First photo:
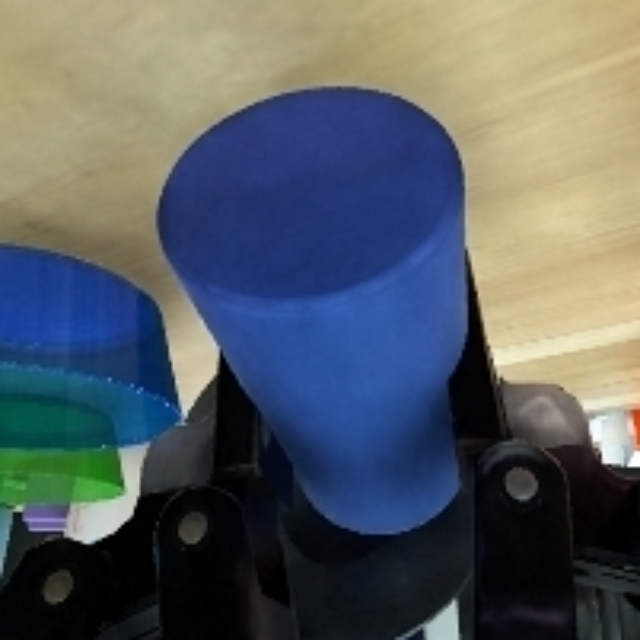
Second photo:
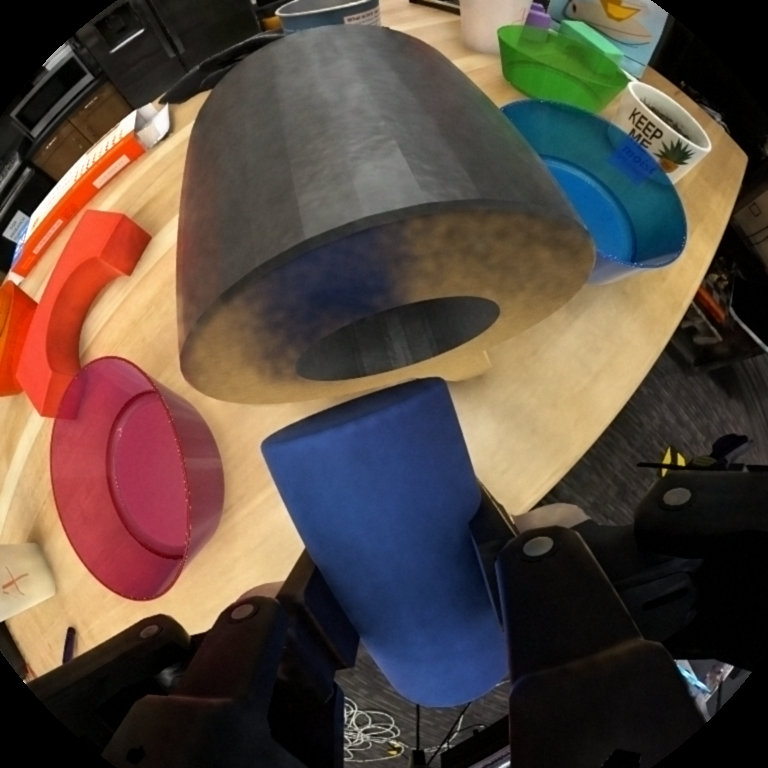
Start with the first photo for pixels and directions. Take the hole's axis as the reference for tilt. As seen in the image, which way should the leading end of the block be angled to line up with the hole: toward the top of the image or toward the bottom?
top
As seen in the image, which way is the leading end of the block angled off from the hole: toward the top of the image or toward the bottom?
bottom
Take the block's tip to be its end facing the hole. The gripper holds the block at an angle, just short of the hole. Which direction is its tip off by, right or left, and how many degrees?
Right, 4 degrees
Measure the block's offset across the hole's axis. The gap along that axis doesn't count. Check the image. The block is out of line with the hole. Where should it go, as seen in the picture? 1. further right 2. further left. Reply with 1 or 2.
2
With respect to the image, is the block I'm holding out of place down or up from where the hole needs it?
up
